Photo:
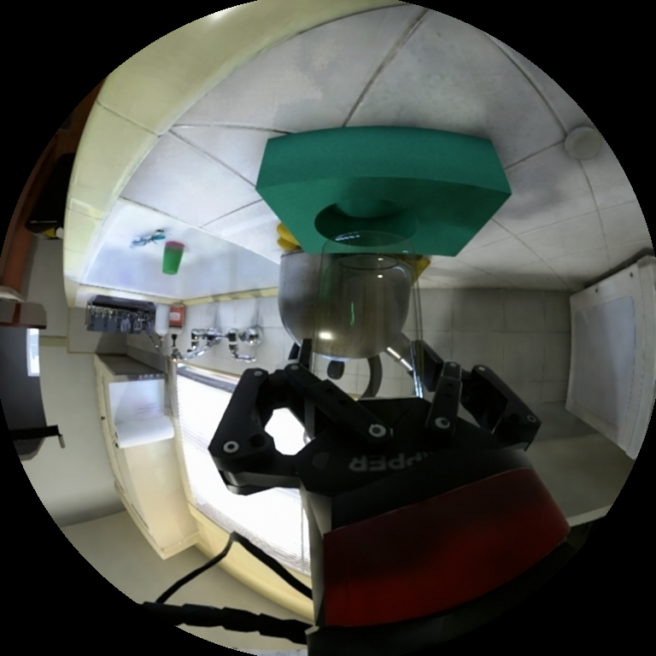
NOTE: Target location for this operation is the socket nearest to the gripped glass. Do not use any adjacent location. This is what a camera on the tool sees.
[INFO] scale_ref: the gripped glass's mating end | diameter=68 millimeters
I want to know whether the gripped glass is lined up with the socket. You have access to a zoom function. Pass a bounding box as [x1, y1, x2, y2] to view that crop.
[280, 140, 590, 450]
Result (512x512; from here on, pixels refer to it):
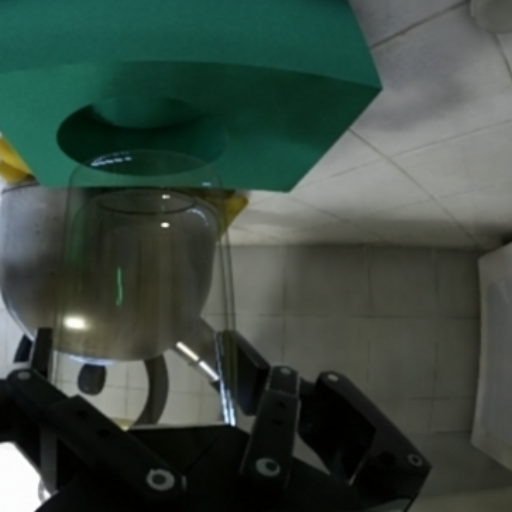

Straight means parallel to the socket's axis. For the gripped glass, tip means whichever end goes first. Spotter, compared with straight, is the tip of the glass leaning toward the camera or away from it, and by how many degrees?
Toward the camera, 4°

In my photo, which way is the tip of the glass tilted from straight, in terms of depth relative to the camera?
Toward the camera

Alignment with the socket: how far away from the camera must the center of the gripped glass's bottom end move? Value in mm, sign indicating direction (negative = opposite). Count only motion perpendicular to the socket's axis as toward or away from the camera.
-7.2

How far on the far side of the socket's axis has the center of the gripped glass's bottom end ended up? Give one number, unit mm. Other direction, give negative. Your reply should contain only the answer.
+7.2

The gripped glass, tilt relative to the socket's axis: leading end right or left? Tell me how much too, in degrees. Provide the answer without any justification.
left, 1 degree
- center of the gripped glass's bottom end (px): (144, 174)
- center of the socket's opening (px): (142, 143)
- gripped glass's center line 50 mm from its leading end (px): (145, 292)
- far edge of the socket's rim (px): (143, 176)
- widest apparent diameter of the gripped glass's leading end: 143 px
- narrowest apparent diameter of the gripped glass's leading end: 47 px
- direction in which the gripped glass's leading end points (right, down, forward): [0.02, -1.00, -0.03]
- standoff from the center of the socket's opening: 11.1 mm
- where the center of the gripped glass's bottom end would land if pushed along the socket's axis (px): (144, 151)
